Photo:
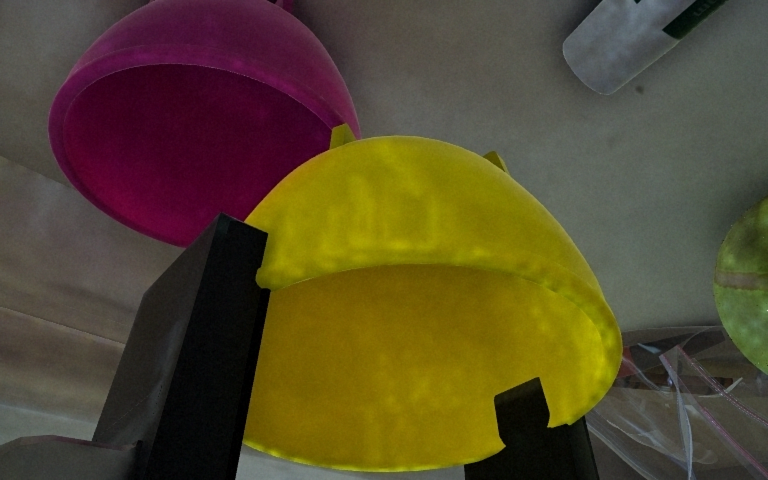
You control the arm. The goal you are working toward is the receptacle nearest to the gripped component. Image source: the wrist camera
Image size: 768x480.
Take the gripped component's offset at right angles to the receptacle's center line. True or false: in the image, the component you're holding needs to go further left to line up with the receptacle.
True
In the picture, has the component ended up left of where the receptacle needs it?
No
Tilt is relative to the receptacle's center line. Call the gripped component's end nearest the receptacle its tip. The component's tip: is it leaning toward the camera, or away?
away
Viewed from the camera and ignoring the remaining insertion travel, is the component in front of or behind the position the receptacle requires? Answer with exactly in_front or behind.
in_front
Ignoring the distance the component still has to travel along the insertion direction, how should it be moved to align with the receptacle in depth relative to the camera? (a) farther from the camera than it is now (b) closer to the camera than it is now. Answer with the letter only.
a
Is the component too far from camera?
No
